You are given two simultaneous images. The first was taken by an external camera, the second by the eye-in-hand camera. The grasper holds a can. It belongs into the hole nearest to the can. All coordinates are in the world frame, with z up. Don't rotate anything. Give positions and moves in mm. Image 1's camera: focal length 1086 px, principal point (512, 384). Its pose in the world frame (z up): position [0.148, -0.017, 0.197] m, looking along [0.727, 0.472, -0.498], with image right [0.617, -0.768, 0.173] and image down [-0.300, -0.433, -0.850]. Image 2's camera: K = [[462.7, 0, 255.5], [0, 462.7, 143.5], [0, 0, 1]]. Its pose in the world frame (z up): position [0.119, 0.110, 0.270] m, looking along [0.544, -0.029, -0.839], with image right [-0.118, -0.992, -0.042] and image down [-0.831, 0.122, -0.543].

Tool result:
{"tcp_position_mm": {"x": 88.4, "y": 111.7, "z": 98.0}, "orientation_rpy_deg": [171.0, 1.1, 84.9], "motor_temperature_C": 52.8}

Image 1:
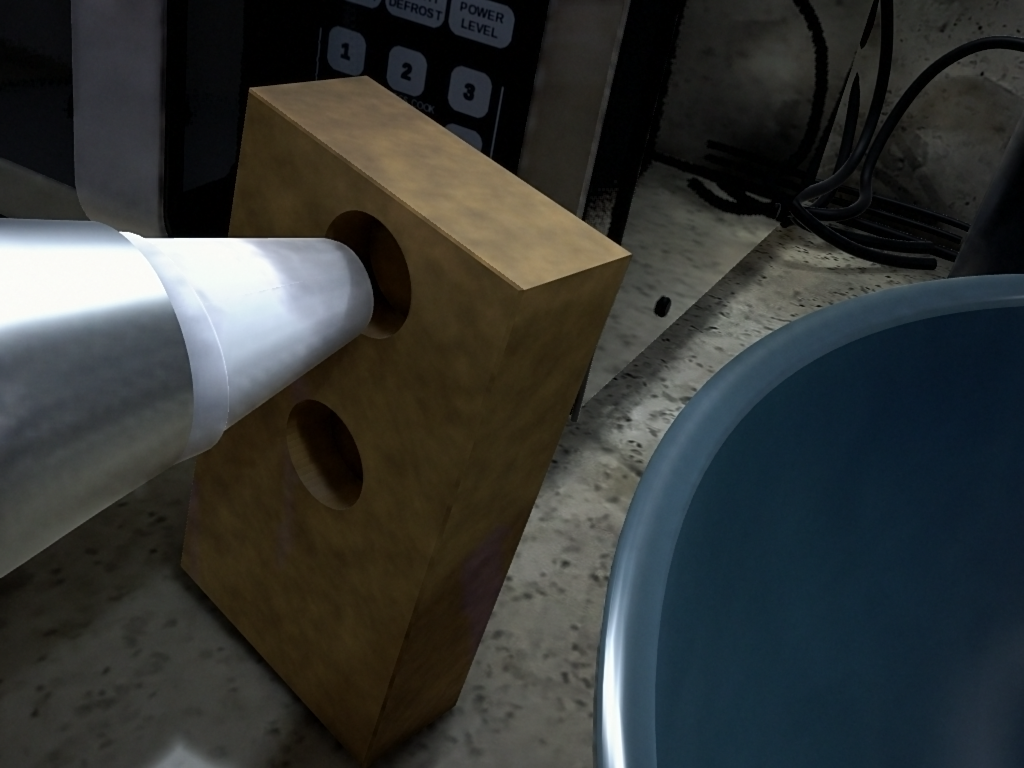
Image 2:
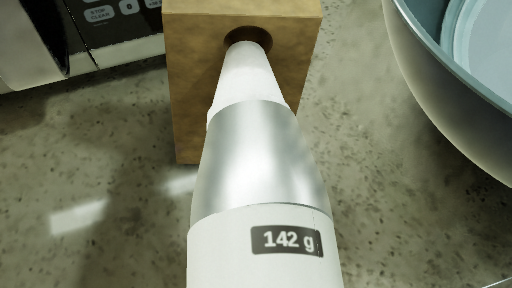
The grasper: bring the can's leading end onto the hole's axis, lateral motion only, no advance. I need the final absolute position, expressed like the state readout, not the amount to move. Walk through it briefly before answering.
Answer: Now at {"x": 88.4, "y": 111.7, "z": 98.0}
Move by {"x": -0.1, "y": -1.8, "z": 2.6}
x: 88.4 - 0.1 = 88.3
y: 111.7 - 1.8 = 109.9
z: 98.0 + 2.6 = 100.6
So: {"x": 88.3, "y": 109.9, "z": 100.6}
